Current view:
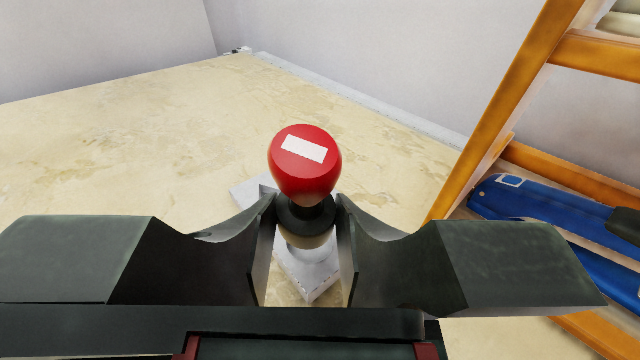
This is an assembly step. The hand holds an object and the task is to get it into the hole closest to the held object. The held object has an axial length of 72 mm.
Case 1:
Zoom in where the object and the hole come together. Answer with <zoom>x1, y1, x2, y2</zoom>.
<zoom>220, 10, 480, 270</zoom>
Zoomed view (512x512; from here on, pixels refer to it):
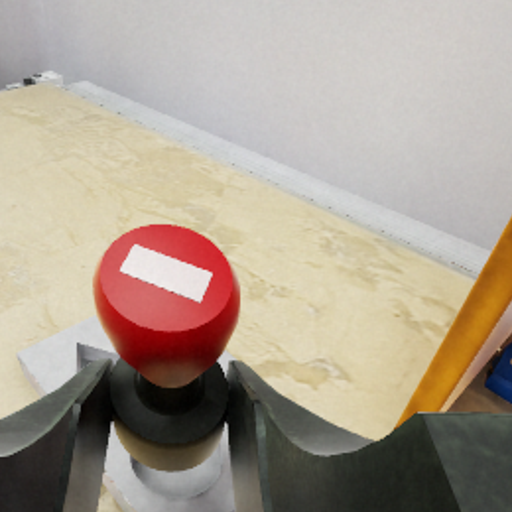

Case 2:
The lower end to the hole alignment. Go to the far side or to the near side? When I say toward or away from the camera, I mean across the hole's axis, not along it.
Far side

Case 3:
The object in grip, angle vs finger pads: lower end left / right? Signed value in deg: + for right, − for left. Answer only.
1

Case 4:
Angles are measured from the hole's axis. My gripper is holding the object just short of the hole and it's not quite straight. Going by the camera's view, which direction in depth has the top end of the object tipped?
Toward the camera

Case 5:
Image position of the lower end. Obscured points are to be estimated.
(168, 416)

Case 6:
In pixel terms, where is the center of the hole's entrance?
(176, 452)

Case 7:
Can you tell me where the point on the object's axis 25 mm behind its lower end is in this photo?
(166, 381)

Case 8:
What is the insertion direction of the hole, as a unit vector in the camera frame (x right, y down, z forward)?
[-0.01, 0.72, 0.70]

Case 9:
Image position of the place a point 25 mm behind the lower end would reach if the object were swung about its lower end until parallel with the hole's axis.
(165, 368)

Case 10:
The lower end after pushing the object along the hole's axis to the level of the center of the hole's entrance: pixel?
(171, 474)
